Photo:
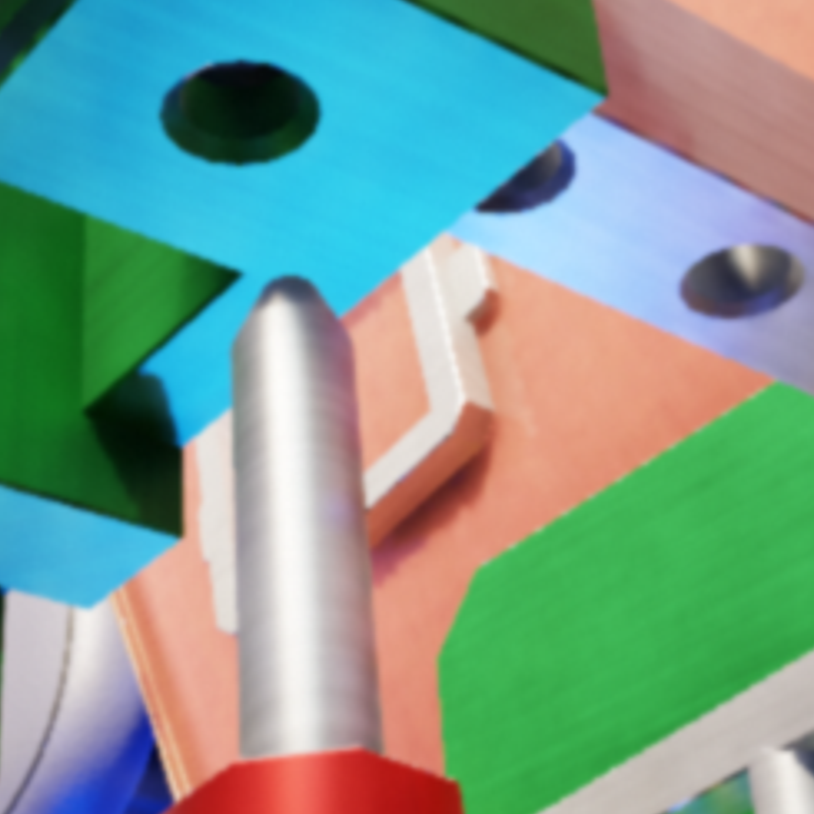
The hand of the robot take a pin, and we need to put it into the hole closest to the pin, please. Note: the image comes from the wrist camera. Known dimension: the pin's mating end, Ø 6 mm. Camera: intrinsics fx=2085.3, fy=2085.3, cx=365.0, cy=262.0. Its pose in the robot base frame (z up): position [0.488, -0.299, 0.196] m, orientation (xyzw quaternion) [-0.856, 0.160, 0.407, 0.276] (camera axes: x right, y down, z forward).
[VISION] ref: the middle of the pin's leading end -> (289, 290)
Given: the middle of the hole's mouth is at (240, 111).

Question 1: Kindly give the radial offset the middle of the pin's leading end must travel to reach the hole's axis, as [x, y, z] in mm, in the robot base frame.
[-1.7, 0.0, 1.3]

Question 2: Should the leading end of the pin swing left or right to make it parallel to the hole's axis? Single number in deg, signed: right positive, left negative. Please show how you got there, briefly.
Leading end at (289, 290)
20 mm back along its center line: (306, 633)
If it were straight, that would be at (309, 659)
The difference has a component of 2.4 px left
At about 22.93 px/mm, that's 2.4 / 22.93 = 0.1 mm
Its tail end leans asin(0.1 / 20) = 0° that way
Final answer: 0

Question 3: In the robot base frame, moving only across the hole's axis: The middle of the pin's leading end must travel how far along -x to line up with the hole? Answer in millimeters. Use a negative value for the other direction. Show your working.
Move right ≈ -2.1 mm, along [0.61, 0.02, -0.79]
Move farther from the camera ≈ 0.6 mm, along [-0.79, 0.01, -0.61]
x: -2.1 × 0.61 + 0.6 × -0.79 = -1.8 mm
Final answer: +1.8

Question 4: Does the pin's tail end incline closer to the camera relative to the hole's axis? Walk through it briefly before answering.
If it were straight, the pin would be seen about 54° from end-on
It's seen about 48° from end-on
Its tail end leans 54 - 48 = 6° closer to the camera, so its leading end points farther from the camera
Final answer: Yes

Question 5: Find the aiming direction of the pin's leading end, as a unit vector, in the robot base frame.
[-0.09, 0.99, -0.05]

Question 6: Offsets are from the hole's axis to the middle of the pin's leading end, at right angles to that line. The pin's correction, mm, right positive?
-2.1 mm

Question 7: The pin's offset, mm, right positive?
2.1 mm

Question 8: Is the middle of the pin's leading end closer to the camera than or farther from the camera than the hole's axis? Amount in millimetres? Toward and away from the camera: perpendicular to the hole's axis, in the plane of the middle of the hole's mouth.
0.6 mm closer

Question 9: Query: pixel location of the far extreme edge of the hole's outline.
(242, 153)

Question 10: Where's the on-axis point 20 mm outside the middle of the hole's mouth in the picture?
(253, 430)

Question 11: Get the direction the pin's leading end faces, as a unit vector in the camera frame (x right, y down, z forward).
[-0.06, -0.73, 0.68]

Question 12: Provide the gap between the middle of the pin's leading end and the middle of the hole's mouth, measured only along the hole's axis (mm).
12.3

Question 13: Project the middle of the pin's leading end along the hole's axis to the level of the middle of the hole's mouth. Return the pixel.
(278, 103)

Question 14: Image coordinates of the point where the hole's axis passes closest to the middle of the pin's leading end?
(247, 299)
